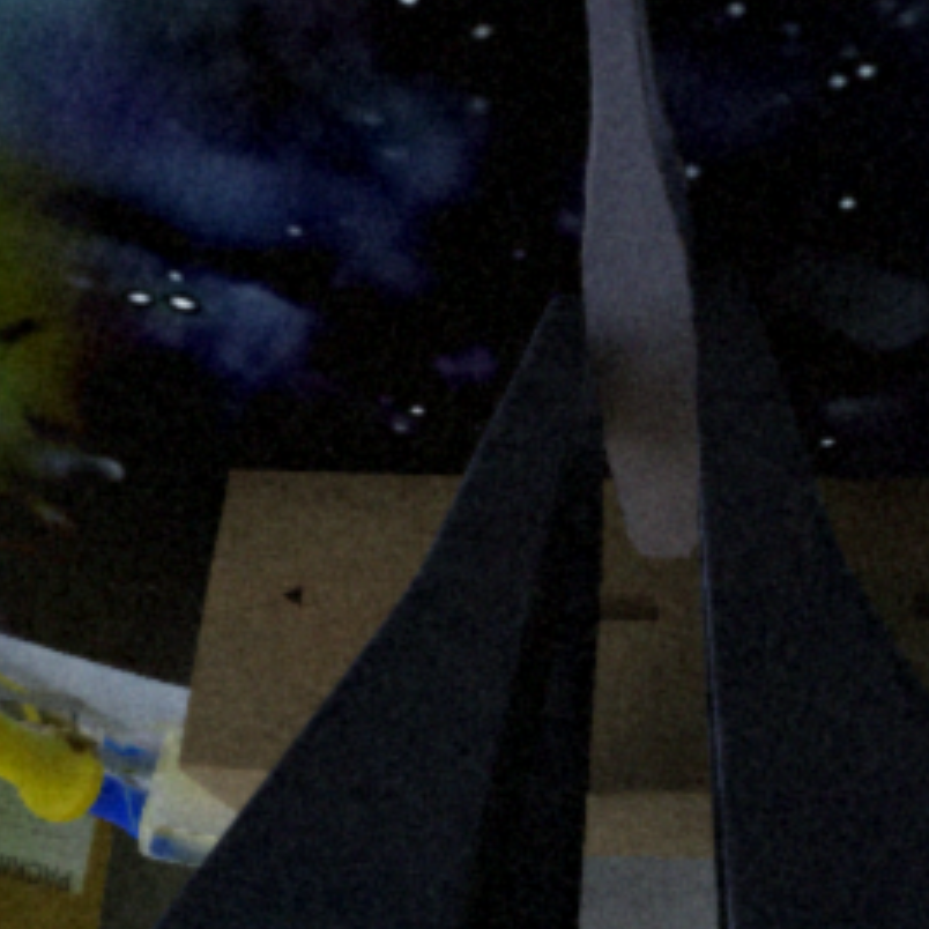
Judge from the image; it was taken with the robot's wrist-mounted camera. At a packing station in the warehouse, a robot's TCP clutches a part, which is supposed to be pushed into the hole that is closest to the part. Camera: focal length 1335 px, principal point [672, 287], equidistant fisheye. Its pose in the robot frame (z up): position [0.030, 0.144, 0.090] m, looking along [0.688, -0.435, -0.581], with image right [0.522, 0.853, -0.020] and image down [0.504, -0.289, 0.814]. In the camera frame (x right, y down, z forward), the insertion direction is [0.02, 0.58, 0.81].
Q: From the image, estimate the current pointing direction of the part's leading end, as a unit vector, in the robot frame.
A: [0.86, -0.50, -0.10]

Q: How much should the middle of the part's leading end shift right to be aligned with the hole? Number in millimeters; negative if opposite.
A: -6.2

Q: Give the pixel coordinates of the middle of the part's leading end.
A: [665, 547]

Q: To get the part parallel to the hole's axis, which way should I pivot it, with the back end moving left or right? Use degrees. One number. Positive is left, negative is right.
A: -1

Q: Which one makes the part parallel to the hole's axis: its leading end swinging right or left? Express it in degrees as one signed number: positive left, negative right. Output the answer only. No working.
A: 1

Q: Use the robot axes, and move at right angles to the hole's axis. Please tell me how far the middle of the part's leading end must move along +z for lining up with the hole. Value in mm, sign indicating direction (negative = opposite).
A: 3.4

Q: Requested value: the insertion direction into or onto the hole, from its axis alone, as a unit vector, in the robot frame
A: [0.86, -0.51, 0.00]

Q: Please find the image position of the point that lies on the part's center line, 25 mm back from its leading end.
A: [657, 467]

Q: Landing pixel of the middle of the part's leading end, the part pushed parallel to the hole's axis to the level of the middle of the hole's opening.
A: [667, 582]

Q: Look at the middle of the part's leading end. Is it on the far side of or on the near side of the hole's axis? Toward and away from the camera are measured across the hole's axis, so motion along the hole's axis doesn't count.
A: far side

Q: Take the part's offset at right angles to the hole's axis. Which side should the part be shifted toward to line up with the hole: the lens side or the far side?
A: the lens side

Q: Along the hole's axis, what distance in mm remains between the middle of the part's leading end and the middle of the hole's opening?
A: 10.5 mm

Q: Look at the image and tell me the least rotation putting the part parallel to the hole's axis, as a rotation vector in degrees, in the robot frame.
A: [-3, -5, -1]

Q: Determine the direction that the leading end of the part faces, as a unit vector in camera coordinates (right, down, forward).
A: [0.03, 0.49, 0.87]

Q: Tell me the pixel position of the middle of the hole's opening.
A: [618, 606]

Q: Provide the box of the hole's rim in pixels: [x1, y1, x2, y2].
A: [579, 592, 657, 621]

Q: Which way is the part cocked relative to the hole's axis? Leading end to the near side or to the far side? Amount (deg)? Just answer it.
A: far side, 6°

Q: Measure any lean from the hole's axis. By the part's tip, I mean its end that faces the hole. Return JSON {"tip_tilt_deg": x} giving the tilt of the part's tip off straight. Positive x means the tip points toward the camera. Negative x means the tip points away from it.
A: {"tip_tilt_deg": -6}
